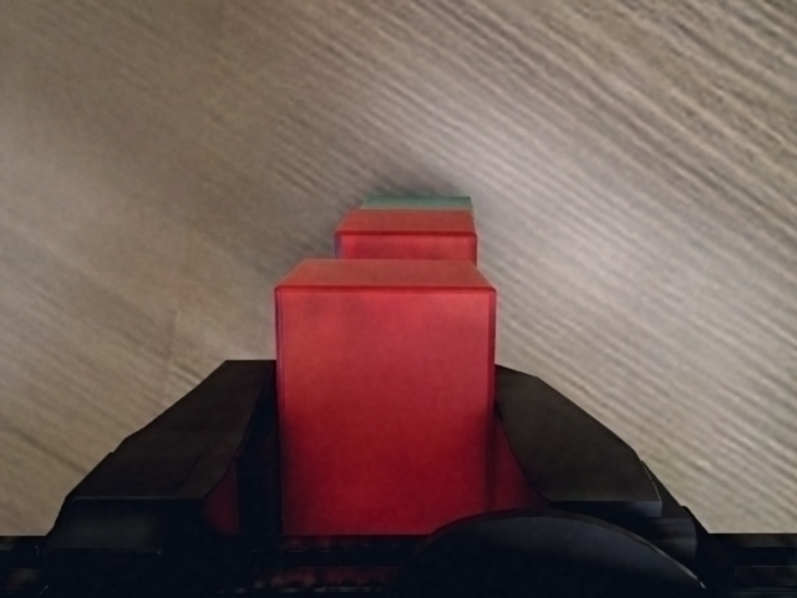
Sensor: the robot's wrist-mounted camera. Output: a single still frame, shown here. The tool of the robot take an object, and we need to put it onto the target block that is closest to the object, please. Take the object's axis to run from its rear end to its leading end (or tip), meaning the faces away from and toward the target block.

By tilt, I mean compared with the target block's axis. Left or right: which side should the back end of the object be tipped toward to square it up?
Left
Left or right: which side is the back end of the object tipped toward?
Right
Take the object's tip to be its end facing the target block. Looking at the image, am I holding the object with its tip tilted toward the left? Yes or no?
Yes
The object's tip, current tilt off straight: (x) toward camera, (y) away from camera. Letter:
y
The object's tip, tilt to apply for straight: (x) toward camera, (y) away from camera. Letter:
x
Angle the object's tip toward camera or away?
toward
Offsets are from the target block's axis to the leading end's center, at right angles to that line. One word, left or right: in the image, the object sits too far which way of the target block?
left
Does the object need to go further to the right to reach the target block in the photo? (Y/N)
Y
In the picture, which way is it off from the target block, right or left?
left
